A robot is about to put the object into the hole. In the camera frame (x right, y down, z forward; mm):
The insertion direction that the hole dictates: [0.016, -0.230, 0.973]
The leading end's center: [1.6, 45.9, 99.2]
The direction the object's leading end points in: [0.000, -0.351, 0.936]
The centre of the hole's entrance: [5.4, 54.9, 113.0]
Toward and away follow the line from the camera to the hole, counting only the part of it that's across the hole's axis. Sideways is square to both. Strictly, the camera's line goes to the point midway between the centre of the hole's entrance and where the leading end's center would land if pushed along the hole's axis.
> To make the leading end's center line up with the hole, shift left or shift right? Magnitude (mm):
right, 3.3 mm

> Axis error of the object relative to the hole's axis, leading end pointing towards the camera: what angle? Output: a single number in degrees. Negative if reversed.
7.3

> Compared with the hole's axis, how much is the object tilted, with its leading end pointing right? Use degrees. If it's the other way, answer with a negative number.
-0.7

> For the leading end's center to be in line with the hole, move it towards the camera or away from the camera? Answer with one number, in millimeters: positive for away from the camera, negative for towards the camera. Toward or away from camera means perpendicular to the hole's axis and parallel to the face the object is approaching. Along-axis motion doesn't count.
12.0
